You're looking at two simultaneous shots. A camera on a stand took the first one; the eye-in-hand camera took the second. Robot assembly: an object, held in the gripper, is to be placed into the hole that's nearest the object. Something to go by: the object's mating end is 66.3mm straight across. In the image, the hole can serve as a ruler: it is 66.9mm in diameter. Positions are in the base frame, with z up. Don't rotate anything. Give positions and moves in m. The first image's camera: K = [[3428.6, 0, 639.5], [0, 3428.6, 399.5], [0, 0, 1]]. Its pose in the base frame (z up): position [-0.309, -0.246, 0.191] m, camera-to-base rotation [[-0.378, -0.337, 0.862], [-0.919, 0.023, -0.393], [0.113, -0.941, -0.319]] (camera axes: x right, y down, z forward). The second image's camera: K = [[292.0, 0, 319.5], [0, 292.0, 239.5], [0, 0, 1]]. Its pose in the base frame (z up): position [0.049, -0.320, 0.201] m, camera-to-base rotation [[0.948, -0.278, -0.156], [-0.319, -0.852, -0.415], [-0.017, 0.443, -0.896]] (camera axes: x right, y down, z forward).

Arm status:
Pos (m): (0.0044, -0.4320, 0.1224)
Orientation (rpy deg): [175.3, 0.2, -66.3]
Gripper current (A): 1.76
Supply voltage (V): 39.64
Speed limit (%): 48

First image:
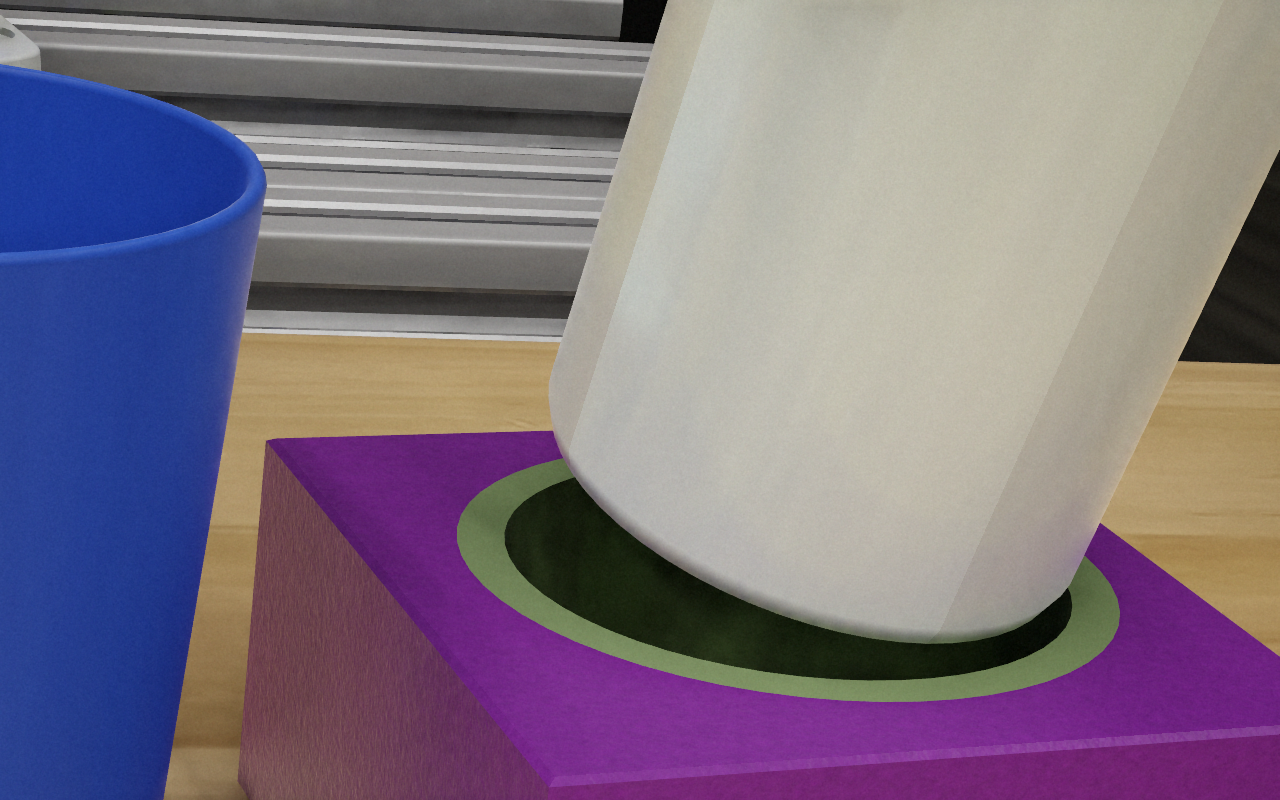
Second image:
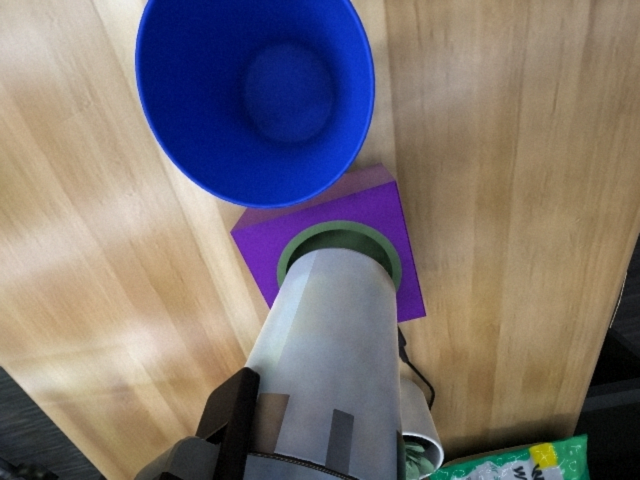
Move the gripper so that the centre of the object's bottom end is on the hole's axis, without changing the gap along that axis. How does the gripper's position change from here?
(-0.0001, 0.0009, 0.0000)
